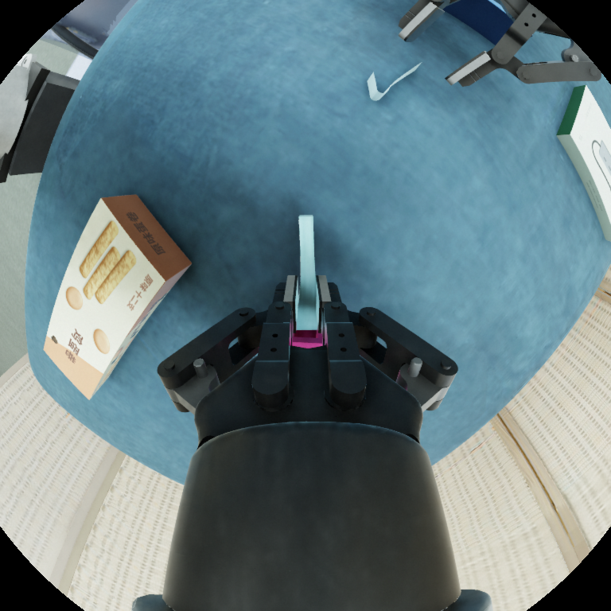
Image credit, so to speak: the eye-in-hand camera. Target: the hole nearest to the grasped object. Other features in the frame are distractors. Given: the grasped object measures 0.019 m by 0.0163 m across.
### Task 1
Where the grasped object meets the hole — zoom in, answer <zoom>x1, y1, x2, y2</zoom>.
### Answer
<zoom>220, 220, 360, 360</zoom>
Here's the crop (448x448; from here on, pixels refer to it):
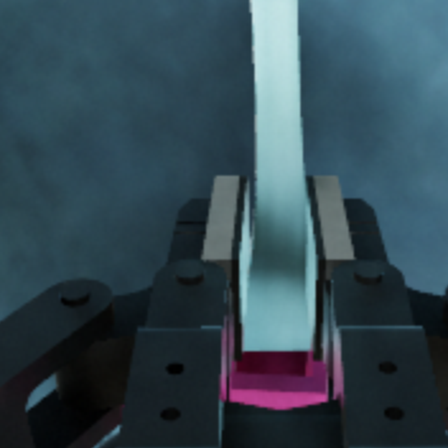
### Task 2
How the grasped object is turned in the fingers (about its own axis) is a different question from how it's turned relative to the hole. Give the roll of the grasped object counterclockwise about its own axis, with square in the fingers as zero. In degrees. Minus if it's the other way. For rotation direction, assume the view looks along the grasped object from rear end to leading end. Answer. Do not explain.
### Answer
0
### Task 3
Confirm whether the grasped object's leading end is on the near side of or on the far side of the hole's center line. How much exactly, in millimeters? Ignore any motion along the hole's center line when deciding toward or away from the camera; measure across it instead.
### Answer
far side, 2.0 mm
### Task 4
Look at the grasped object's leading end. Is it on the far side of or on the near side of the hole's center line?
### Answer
far side
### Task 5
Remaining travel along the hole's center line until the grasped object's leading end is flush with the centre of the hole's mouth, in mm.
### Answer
4.4 mm
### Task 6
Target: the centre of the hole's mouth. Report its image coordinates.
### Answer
[273, 352]
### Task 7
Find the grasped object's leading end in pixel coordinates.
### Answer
[272, 330]
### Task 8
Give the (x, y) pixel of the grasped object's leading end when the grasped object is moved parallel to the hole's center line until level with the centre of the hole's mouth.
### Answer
[271, 347]
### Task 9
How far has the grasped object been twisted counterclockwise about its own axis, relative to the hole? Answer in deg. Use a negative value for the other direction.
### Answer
0
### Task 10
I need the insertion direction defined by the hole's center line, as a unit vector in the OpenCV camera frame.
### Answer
[-0.06, 0.91, 0.40]
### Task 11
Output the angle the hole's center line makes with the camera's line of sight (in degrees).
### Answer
61 degrees
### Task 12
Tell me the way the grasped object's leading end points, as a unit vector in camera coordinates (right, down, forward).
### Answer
[0.02, 0.92, 0.39]
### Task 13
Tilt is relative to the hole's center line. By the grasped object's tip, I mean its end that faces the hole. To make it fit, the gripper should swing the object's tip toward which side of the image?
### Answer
Left
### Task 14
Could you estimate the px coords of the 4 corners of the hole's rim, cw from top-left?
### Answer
[237, 329], [309, 333], [312, 376], [233, 372]
